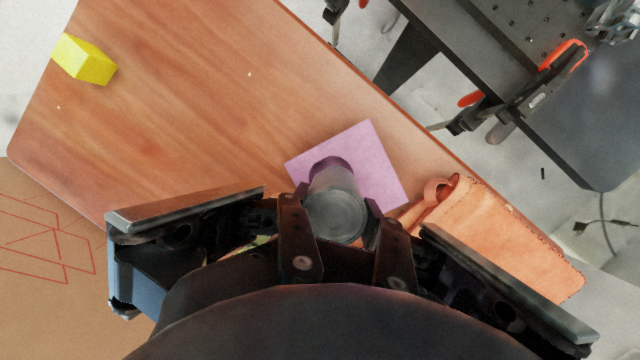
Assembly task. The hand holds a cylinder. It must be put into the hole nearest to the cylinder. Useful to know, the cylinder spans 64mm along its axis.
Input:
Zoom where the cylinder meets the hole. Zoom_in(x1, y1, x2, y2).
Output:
zoom_in(280, 140, 380, 240)
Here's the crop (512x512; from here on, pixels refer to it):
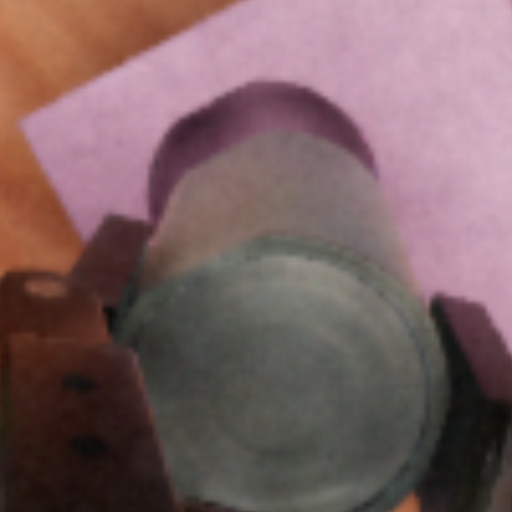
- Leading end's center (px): [277, 243]
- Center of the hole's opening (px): [262, 197]
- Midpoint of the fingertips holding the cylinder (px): [278, 315]
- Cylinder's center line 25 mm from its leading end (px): [276, 291]
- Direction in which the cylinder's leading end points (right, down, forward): [0.07, -0.27, 0.96]
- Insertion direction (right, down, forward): [0.05, -0.17, 0.98]
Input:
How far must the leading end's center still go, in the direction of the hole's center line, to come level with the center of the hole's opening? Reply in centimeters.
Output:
Hard to tell from nearly end-on: roughly 0 to 1 cm. A look from the side would settle it.
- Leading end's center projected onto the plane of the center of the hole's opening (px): [276, 236]
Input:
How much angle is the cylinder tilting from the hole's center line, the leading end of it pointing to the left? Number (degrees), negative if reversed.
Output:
-1
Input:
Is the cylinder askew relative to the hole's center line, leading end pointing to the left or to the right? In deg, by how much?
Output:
1 deg right
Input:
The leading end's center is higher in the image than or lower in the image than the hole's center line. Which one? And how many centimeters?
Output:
0.8 cm lower
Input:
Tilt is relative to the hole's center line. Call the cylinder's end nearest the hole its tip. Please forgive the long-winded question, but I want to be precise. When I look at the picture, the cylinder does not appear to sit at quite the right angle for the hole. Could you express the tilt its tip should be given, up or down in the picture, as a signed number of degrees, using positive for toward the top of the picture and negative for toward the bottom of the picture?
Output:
-6°
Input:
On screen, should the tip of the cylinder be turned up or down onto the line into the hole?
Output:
down
